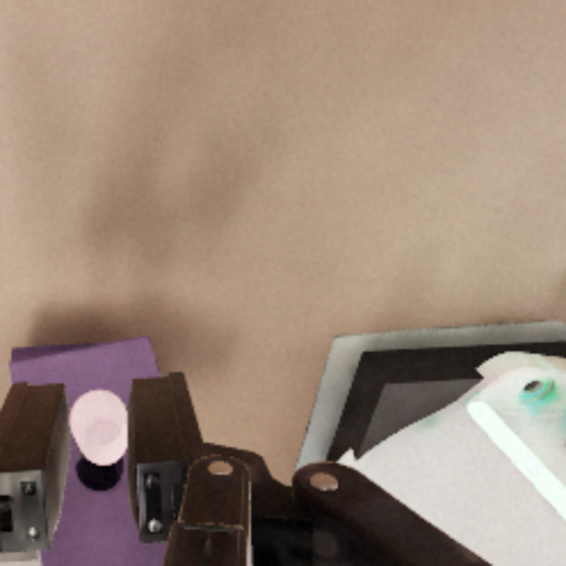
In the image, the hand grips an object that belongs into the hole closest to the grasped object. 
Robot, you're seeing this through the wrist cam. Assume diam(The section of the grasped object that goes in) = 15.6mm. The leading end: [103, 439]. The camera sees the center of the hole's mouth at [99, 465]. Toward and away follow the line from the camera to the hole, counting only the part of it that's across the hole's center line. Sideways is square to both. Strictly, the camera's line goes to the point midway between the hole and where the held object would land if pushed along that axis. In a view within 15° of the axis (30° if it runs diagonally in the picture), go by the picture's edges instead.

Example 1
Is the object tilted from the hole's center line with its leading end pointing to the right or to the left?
right
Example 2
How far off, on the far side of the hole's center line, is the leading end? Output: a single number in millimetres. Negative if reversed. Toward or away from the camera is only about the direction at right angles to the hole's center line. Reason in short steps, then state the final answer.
Leading end at [103, 439], hole at [99, 465]
Gap along the axis ≈ 20.0 mm
Pushed straight in, it lands at [97, 455]
Its miss has a component of 7.7 px further from the camera
Scale that way ≈ 3.02 px/mm
Offset = 7.7 / 3.02 = 2.5 mm
So: +2.5
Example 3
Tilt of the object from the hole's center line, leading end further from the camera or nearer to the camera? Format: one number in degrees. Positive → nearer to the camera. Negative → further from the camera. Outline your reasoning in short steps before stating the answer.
Leading end at [103, 439]
30 mm back along its center line: [98, 419]
If it were straight, that would be at [116, 407]
The difference has a component of 17.6 px nearer to the camera
At about 3.62 px/mm, that's 17.6 / 3.62 = 4.9 mm
Its rear end leans asin(4.9 / 30) = 9° that way, so its leading end points further from the camera
So: -9
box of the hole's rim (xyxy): [75, 441, 123, 491]
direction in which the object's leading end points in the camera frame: [0.00, 0.48, 0.88]
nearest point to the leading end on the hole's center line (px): [106, 449]
